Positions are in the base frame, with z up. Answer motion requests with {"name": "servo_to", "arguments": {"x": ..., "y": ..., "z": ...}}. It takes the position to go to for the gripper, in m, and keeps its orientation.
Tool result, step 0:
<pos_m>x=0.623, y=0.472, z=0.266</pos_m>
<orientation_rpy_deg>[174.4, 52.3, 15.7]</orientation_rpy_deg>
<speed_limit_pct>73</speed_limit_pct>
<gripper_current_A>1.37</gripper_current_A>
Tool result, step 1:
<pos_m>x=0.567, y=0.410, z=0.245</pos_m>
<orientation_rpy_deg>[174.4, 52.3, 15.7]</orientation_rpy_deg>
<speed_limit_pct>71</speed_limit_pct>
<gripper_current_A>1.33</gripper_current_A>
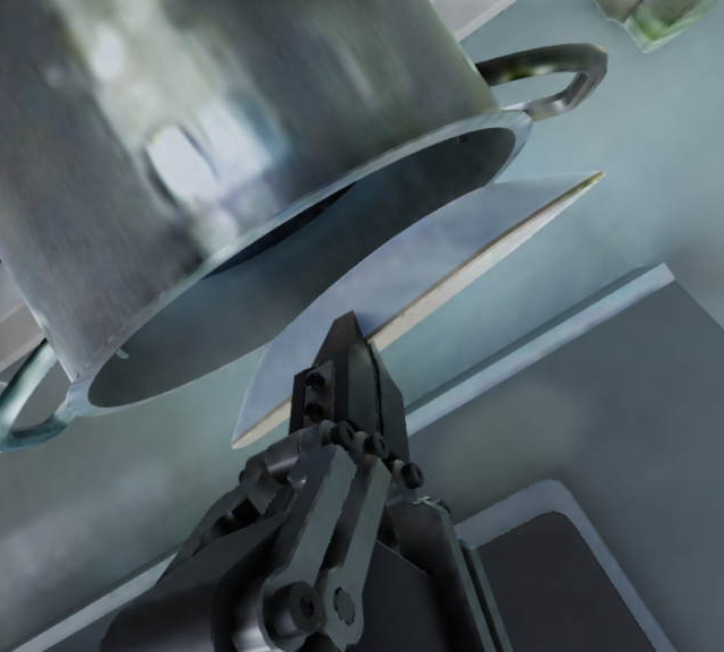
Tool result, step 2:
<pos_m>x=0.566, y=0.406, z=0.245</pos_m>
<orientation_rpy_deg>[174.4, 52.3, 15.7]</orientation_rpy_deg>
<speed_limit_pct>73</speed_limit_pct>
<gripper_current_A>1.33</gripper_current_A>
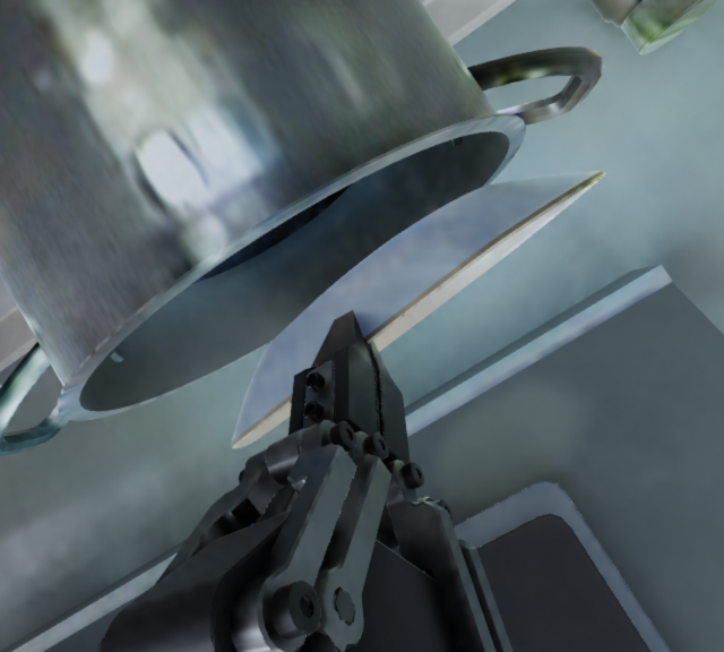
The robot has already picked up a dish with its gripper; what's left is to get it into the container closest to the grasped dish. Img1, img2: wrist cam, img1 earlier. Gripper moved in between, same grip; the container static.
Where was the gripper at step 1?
x=0.567, y=0.410, z=0.245
